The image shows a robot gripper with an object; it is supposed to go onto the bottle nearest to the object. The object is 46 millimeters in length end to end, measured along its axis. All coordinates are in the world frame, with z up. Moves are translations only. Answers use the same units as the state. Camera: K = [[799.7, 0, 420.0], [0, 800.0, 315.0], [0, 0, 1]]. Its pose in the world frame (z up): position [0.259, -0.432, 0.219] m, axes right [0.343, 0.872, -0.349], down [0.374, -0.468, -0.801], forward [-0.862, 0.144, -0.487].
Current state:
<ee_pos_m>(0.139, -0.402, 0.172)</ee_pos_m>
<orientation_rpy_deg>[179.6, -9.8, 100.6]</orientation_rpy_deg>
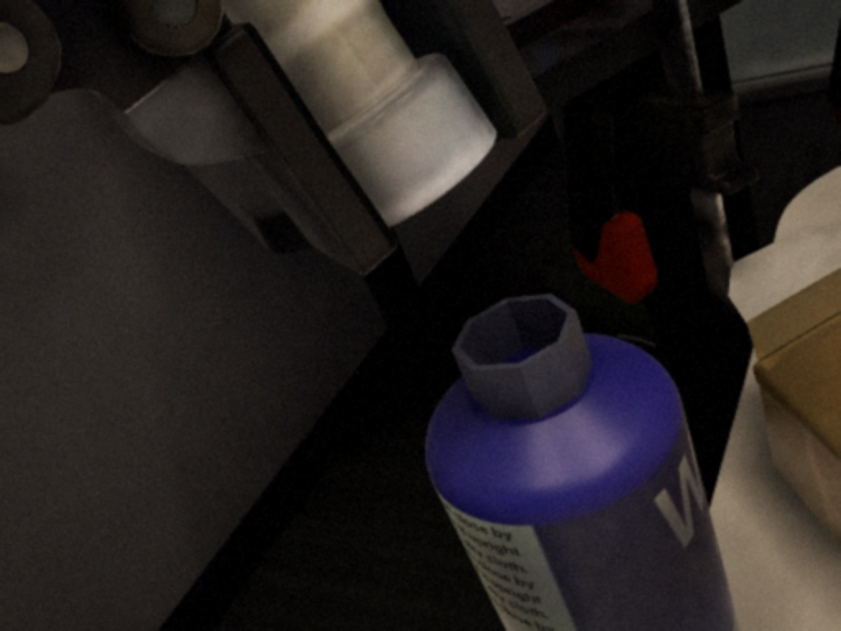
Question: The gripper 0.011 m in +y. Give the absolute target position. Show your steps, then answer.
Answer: Now at (0.139, -0.402, 0.172)
Move by (0.000, 0.011, 0.000)
x: 0.139 + 0.000 = 0.139
y: -0.402 + 0.011 = -0.391
z: 0.172 + 0.000 = 0.172
Answer: (0.139, -0.391, 0.172)
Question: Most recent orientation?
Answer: [179.6, -9.8, 100.6]
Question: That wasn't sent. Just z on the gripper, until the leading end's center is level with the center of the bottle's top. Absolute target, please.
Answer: (0.139, -0.402, 0.139)
